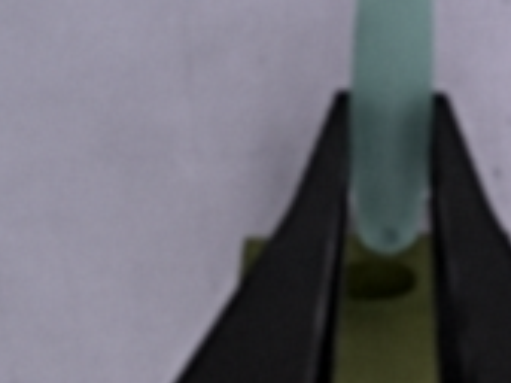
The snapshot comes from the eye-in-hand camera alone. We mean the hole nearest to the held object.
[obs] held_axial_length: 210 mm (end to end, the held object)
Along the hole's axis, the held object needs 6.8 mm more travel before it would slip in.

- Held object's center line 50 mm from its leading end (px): (391, 102)
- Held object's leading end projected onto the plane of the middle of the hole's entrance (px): (386, 265)
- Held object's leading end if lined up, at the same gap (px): (373, 263)
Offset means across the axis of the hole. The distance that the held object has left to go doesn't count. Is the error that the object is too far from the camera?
Yes
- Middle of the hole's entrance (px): (373, 279)
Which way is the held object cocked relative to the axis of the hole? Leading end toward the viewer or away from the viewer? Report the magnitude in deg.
Away, 1°
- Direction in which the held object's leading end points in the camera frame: [-0.01, 0.79, 0.61]
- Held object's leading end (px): (387, 249)
